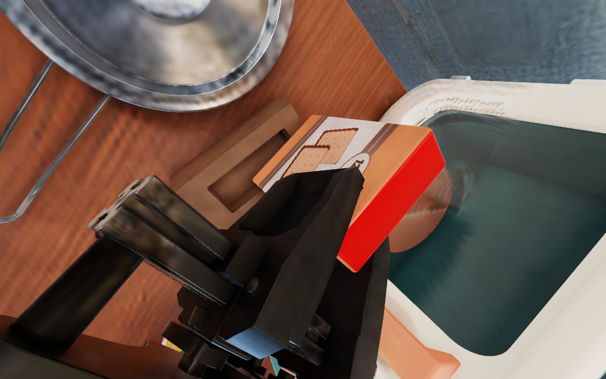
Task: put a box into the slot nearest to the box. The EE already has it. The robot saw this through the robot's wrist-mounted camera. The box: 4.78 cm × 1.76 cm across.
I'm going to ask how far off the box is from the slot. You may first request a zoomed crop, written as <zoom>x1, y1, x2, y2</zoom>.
<zoom>170, 0, 520, 350</zoom>
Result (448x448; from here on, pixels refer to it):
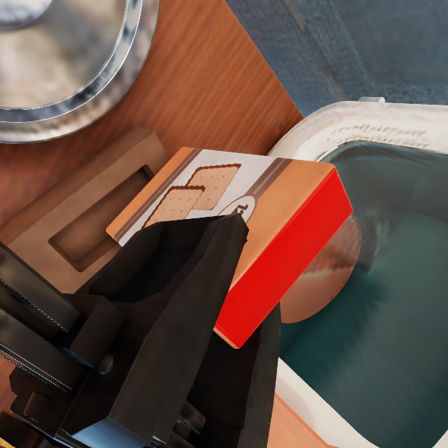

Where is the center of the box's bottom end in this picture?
(156, 200)

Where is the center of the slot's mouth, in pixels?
(112, 219)

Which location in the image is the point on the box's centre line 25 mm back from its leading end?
(185, 214)

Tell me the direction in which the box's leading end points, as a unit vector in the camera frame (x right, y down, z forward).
[-0.46, -0.30, 0.83]

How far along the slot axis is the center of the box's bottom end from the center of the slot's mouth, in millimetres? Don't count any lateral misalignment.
4.2 mm

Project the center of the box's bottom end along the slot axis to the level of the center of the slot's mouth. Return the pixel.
(152, 198)

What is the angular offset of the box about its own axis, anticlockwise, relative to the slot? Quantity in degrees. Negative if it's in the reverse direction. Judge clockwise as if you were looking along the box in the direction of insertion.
7

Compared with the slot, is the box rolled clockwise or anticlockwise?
anticlockwise

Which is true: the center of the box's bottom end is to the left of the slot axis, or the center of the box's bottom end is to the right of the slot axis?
right

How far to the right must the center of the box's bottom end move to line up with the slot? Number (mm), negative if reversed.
-18.5

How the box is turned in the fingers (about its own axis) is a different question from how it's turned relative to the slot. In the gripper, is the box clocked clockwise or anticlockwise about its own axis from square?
anticlockwise

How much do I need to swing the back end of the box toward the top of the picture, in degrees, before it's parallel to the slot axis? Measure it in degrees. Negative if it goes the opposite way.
-6

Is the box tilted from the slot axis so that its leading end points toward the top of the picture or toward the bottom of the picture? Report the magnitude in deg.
6 degrees down

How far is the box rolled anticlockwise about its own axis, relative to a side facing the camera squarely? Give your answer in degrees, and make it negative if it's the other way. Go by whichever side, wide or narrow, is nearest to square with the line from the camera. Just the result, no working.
-21

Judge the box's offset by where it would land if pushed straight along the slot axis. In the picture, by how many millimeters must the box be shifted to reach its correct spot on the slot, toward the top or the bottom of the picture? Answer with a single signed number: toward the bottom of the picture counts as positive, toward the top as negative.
+7.1 mm
